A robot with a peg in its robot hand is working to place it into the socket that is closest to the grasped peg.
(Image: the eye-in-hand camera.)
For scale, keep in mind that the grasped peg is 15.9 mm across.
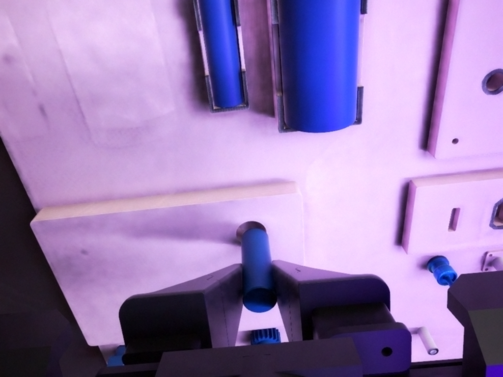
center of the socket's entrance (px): [251, 233]
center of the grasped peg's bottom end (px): [254, 239]
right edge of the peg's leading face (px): [268, 238]
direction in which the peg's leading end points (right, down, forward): [-0.04, -0.45, 0.89]
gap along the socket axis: 2 mm
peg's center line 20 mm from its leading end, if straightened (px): [256, 262]
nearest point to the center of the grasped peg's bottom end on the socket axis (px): [251, 235]
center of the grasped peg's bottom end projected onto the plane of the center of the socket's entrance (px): [254, 237]
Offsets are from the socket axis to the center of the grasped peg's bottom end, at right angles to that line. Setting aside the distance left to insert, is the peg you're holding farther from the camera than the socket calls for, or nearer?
Farther
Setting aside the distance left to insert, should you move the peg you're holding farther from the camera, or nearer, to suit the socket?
Nearer
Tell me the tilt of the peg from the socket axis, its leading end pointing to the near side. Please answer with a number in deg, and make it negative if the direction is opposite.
-4
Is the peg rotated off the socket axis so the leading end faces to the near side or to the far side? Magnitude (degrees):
4 degrees to the far side
